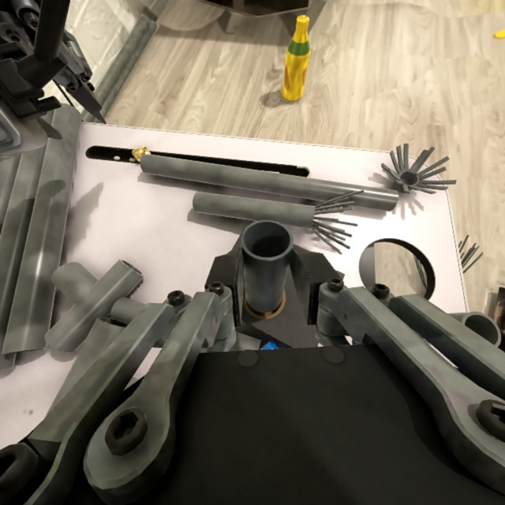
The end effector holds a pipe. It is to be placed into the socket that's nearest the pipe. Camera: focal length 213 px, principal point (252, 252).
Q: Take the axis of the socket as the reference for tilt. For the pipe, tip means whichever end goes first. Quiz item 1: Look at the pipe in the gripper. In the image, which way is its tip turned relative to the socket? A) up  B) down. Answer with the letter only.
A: B
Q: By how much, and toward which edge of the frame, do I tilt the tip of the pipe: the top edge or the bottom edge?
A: 17° toward the top edge
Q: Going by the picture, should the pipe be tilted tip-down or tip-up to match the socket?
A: tip-up
